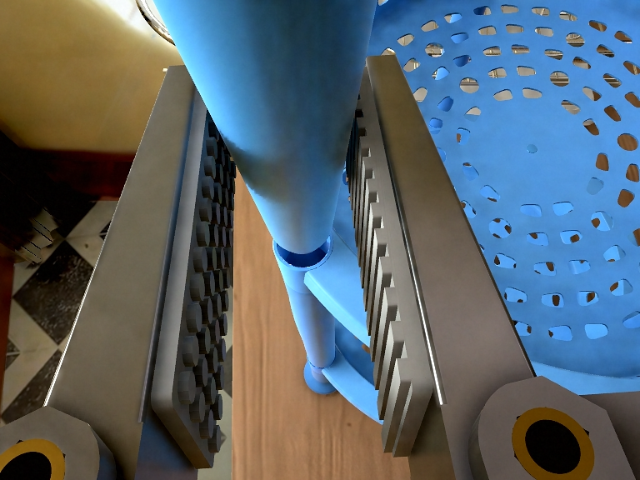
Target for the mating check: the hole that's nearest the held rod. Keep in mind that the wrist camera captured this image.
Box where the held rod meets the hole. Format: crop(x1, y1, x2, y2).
crop(180, 100, 410, 330)
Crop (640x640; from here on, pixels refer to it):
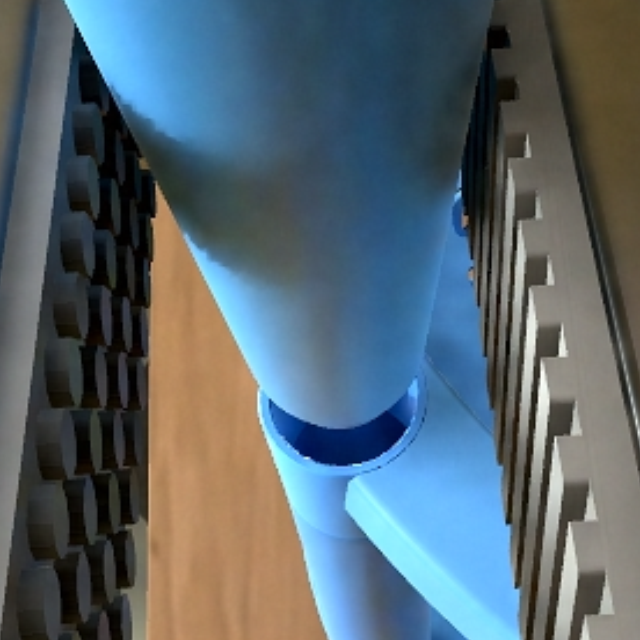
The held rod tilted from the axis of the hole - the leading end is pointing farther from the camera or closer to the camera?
Farther
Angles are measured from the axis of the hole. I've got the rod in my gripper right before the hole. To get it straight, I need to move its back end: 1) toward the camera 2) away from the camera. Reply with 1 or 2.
2
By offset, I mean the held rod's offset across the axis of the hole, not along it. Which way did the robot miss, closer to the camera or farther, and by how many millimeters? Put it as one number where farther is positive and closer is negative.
+2.3 mm
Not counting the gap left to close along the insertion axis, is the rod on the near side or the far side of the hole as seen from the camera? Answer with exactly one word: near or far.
far
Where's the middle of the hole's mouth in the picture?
(343, 396)
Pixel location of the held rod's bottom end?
(339, 364)
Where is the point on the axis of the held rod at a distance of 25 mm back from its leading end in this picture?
(333, 325)
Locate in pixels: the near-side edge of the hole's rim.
(354, 464)
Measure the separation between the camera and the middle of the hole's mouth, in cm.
19.3 cm
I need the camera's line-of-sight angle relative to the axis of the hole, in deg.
22.6
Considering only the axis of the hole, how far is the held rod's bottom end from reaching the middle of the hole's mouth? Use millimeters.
5.4 mm
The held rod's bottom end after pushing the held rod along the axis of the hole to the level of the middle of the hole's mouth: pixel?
(341, 380)
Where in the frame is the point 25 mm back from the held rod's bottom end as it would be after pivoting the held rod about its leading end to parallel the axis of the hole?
(325, 277)
